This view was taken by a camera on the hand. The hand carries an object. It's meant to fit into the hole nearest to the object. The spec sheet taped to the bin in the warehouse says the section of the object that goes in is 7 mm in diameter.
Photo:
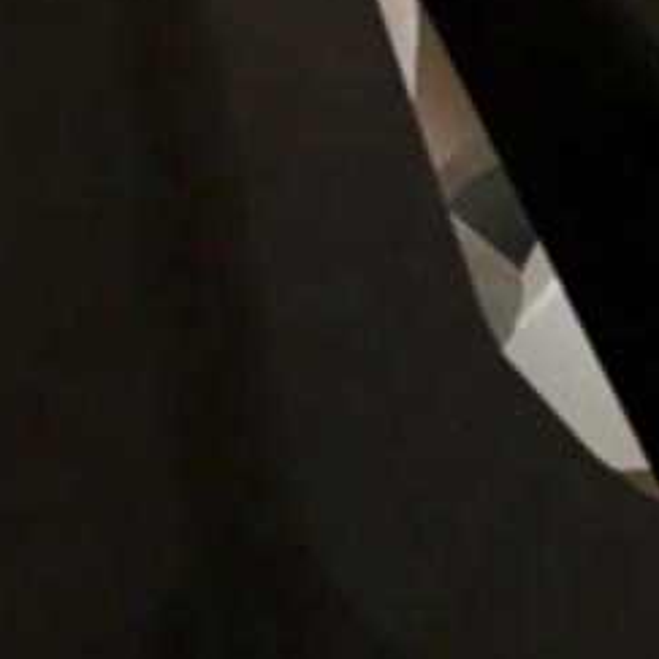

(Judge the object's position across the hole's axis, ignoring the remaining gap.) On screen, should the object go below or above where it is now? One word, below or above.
above
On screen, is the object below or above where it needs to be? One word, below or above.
below
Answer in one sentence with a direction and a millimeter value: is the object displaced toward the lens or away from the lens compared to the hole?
It is displaced 4.5 mm toward the lens.
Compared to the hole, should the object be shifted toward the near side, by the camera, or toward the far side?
Toward the far side, 4.5 mm.
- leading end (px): (467, 324)
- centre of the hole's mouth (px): (483, 234)
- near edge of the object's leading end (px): (500, 354)
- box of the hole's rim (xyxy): [419, 161, 548, 309]
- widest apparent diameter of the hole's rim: 173 px
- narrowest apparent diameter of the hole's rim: 95 px
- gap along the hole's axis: 0.5 mm
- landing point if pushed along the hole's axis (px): (474, 330)
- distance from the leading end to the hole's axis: 5.9 mm
